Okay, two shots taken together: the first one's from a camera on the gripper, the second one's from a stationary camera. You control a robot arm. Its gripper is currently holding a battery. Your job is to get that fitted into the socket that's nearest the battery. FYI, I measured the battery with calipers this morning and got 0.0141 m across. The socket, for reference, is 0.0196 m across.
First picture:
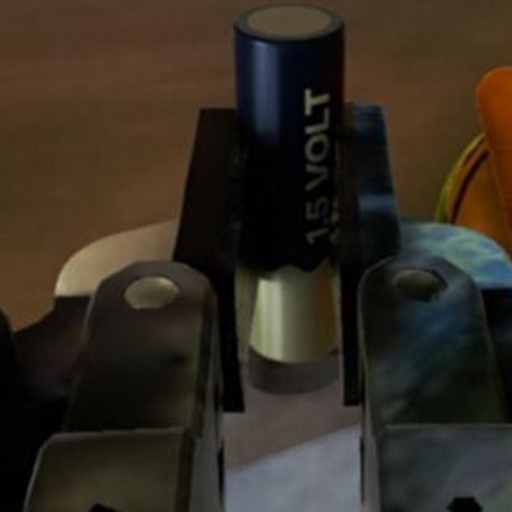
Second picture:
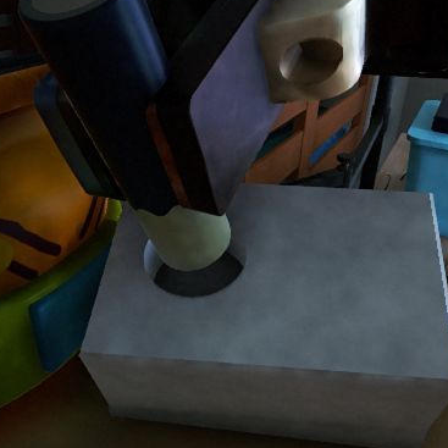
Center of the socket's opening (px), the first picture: (298, 348)
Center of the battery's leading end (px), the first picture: (294, 340)
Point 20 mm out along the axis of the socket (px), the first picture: (272, 246)
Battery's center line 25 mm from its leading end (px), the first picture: (292, 197)
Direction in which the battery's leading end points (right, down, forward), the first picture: [-0.01, 0.84, 0.55]
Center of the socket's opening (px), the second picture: (195, 253)
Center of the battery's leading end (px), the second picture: (196, 243)
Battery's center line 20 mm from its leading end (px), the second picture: (161, 170)
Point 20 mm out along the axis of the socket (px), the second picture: (183, 179)
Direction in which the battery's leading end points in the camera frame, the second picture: [0.20, 0.58, 0.79]
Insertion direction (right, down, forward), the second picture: [0.02, 0.60, 0.80]
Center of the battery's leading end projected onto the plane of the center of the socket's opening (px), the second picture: (197, 250)
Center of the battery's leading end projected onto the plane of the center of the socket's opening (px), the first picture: (297, 351)
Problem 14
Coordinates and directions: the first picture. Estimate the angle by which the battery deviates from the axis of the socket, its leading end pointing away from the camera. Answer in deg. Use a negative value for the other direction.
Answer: -3
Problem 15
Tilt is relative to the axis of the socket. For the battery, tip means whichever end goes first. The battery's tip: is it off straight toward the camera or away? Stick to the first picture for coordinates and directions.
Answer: Toward, by 3°.
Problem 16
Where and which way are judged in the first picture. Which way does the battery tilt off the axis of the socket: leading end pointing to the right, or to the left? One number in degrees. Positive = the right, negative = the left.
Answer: -10
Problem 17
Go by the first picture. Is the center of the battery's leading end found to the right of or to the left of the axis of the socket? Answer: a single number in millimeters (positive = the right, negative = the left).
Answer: -0.2
